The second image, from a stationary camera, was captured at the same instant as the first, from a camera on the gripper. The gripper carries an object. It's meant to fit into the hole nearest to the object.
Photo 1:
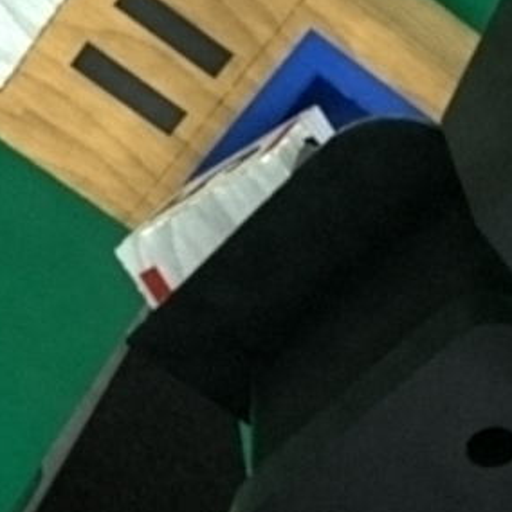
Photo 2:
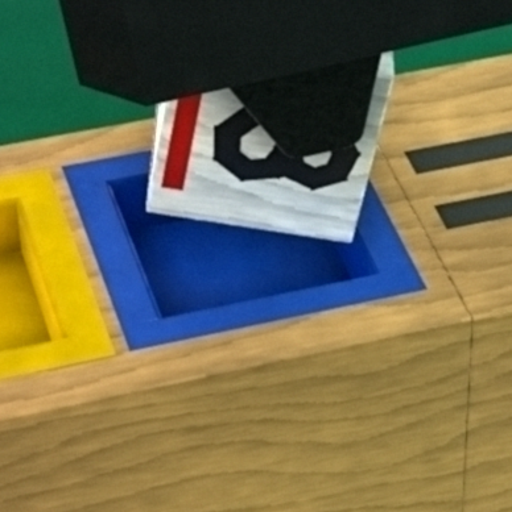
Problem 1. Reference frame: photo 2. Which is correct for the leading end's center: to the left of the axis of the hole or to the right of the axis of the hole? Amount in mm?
2 mm right
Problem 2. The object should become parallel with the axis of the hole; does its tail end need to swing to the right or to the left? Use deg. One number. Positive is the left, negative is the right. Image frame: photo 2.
+11
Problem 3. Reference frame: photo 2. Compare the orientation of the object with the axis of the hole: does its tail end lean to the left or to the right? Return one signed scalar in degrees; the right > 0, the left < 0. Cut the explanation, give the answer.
+11
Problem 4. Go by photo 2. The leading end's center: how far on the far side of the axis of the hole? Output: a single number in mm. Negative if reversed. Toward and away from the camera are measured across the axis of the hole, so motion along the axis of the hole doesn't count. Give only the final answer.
+7
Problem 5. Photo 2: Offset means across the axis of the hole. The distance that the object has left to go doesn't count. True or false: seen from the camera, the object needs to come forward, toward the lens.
True
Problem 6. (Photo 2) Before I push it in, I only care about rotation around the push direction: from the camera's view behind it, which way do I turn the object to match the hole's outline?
Counterclockwise
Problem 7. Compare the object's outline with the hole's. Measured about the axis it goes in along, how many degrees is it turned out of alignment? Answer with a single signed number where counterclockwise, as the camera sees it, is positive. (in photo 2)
-18 degrees
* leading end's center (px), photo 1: (293, 218)
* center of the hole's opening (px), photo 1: (333, 192)
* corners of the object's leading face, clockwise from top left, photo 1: (179, 188), (316, 103), (412, 249), (272, 326)
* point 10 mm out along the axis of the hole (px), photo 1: (330, 218)
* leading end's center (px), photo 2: (251, 167)
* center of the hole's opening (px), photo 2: (239, 226)
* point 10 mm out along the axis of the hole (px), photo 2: (237, 173)
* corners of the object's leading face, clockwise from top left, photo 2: (157, 93), (349, 125), (351, 244), (145, 213)
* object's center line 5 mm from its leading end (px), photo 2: (257, 140)
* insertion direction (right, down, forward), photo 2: [-0.04, 0.76, 0.65]
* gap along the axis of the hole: 6 mm
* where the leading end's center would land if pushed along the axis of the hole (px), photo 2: (252, 197)
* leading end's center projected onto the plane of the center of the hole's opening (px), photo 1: (296, 203)
